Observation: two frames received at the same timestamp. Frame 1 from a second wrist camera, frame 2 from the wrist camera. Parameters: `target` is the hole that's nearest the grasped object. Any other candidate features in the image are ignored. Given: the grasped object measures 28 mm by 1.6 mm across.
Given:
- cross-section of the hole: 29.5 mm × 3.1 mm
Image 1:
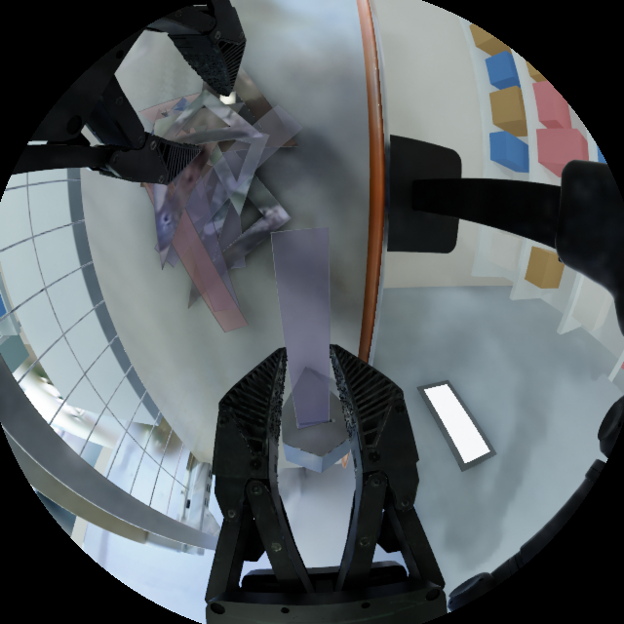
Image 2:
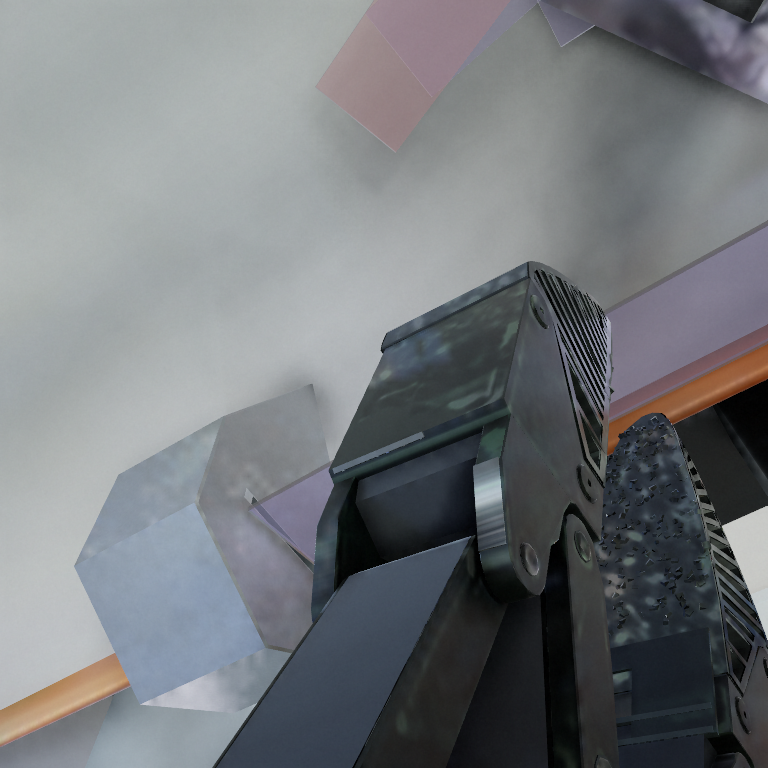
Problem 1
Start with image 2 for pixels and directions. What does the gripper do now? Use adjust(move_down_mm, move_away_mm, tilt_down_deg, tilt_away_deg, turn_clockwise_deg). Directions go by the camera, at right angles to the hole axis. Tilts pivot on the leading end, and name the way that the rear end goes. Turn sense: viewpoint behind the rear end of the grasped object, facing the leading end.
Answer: adjust(0.1, 4.3, 1, 3, 9)
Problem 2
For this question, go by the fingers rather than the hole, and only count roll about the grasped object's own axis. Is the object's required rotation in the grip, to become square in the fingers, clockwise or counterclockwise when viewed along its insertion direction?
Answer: Clockwise
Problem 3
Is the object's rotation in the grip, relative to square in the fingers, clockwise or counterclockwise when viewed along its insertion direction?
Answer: Counterclockwise
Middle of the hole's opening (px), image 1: (315, 422)
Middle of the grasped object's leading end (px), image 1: (313, 425)
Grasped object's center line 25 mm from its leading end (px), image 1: (312, 409)
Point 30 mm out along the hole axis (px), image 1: (316, 402)
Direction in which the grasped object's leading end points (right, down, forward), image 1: [0.04, 0.86, 0.50]
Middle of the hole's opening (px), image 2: (286, 538)
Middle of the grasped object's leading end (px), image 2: (284, 538)
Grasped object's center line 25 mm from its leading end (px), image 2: (364, 496)
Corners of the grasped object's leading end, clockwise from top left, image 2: (248, 506), (318, 563), (318, 568), (247, 511)
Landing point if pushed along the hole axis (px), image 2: (279, 541)
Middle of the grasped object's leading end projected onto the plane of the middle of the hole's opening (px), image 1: (313, 426)
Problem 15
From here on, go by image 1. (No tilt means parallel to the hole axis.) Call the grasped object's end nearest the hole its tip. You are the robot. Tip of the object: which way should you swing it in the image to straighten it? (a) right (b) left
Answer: b
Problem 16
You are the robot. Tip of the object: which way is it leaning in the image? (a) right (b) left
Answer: a
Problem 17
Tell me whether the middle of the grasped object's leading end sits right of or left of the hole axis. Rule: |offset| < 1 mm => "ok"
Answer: Left
